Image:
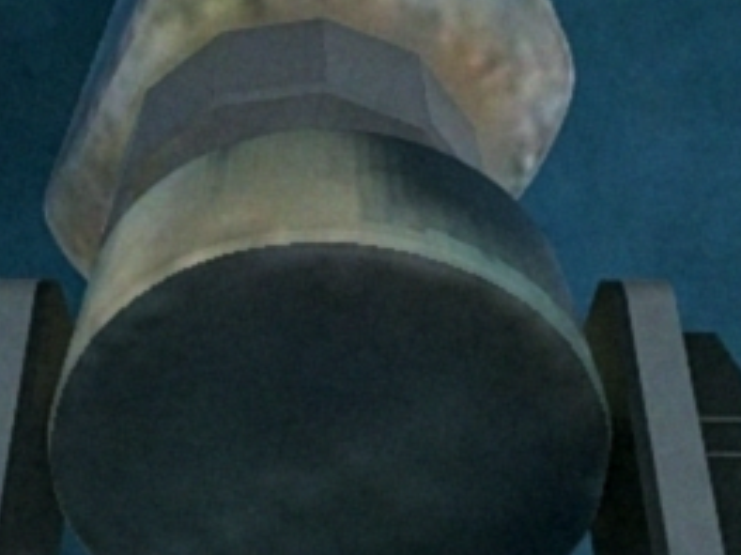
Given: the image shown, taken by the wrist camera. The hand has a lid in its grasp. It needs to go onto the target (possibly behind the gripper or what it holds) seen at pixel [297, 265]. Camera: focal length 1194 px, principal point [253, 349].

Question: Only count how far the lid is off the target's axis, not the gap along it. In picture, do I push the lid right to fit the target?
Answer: No
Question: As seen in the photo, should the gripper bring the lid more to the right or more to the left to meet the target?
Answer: It should bring it more to the left.
